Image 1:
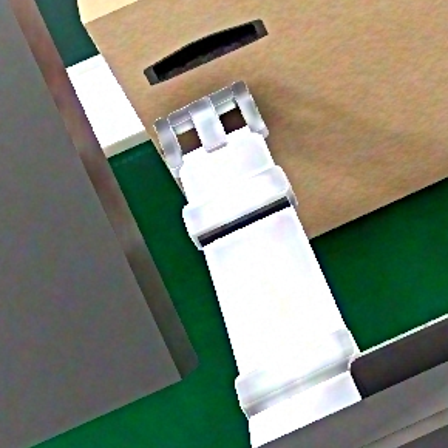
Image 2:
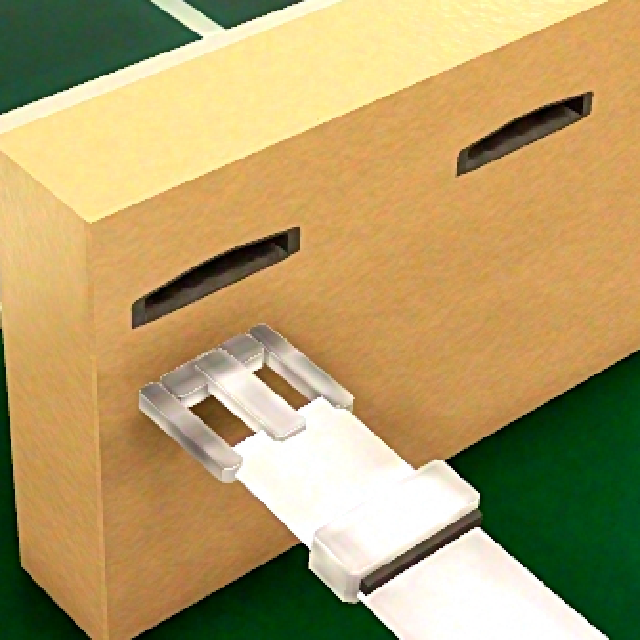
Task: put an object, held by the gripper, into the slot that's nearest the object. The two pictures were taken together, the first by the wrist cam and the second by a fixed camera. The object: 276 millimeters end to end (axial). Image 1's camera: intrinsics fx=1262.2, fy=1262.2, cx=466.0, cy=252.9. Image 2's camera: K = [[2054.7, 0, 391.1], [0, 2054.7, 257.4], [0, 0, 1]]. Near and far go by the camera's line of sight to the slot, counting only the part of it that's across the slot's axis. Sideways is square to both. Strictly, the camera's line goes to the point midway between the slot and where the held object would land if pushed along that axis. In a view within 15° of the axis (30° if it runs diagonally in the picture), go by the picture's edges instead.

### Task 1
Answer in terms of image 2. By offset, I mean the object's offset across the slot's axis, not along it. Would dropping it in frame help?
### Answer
No

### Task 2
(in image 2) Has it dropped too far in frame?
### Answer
Yes

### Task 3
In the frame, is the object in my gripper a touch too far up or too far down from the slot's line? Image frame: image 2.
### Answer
down

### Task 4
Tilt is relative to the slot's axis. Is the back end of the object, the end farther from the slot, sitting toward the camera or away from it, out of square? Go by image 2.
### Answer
Away from it

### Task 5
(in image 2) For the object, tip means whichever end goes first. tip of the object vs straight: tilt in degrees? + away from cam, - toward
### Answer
-3°

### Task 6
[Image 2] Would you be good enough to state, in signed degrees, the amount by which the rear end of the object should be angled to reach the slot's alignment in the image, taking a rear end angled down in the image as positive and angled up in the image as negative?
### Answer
-2°

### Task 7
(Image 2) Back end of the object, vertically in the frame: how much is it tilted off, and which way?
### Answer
2°, down
